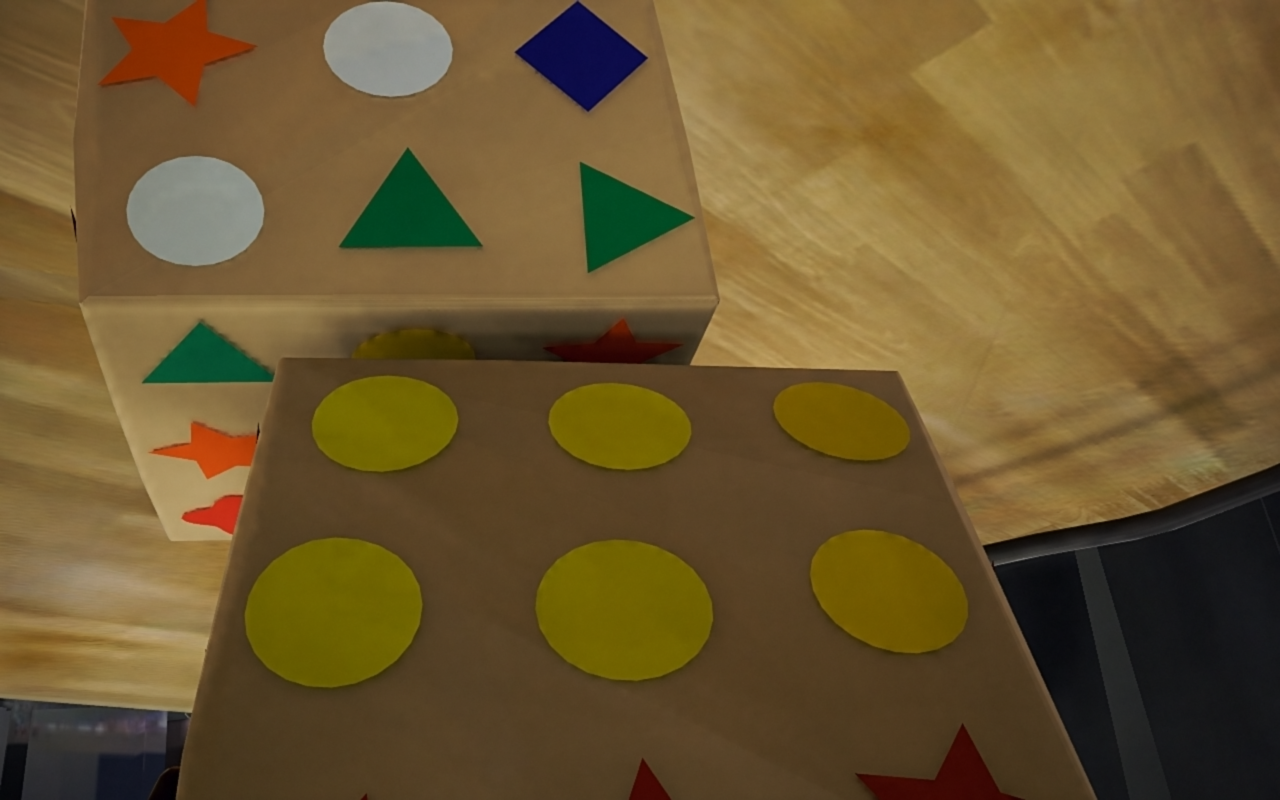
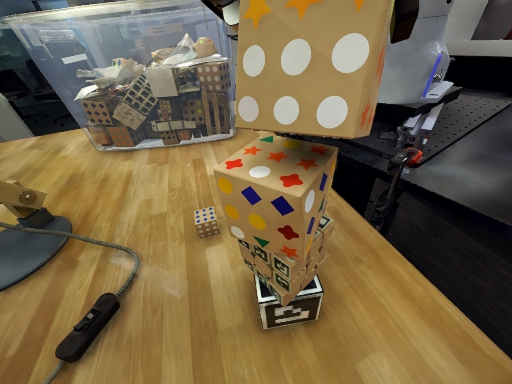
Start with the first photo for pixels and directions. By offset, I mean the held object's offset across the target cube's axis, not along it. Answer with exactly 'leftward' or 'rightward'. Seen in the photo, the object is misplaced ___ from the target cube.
rightward

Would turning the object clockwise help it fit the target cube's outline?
Yes.

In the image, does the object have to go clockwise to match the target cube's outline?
Yes.

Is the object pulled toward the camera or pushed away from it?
pulled

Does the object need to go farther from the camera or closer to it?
Farther from the camera, by 2.3 mm.

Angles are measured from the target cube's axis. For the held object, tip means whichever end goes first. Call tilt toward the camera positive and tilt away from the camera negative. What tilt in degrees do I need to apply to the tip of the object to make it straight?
+21°
